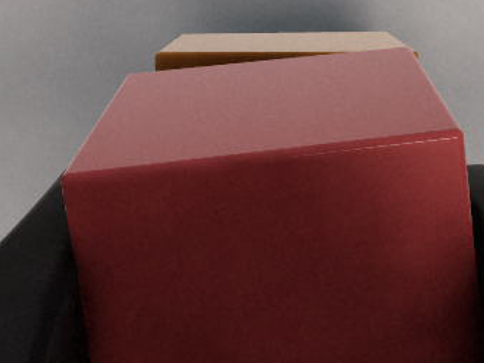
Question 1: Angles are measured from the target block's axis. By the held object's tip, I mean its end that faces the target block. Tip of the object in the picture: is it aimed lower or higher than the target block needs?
higher

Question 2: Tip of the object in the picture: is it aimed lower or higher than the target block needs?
higher

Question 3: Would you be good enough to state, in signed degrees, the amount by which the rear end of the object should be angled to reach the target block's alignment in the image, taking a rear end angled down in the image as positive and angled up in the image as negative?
-7°

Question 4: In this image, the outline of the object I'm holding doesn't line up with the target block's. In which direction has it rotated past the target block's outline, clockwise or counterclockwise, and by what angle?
Counterclockwise, 7°.

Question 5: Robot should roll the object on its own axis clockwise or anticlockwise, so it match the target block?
clockwise

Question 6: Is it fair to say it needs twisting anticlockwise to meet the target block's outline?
No

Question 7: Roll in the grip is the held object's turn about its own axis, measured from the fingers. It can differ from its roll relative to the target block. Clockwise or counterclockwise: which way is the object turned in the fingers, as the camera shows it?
counterclockwise
